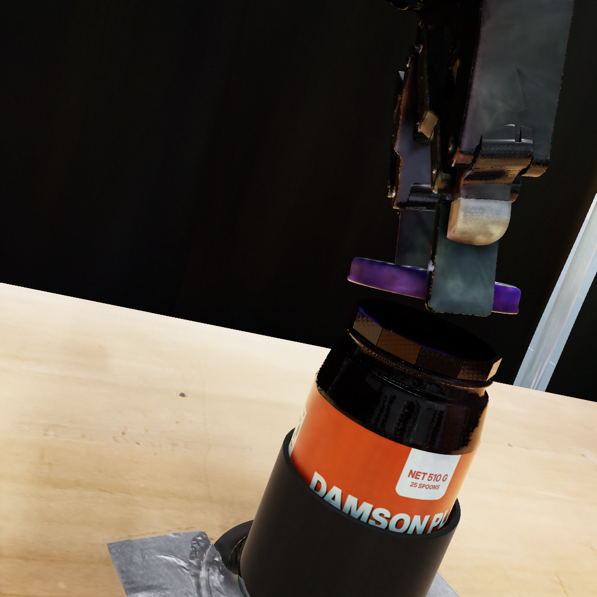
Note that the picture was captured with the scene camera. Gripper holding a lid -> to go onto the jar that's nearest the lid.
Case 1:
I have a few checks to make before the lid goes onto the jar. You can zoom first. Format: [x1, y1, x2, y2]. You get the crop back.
[250, 160, 570, 480]
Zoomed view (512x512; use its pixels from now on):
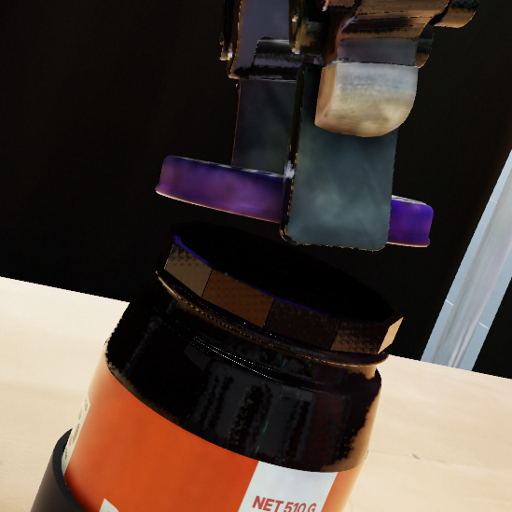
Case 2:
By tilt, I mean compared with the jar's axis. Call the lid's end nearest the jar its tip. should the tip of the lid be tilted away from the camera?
yes
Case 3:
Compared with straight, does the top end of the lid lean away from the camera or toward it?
away
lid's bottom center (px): [288, 217]
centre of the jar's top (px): [284, 269]
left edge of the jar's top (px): [171, 224]
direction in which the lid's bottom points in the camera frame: [-0.19, 0.98, 0.09]
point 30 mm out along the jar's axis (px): [329, 156]
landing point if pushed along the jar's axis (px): [270, 262]
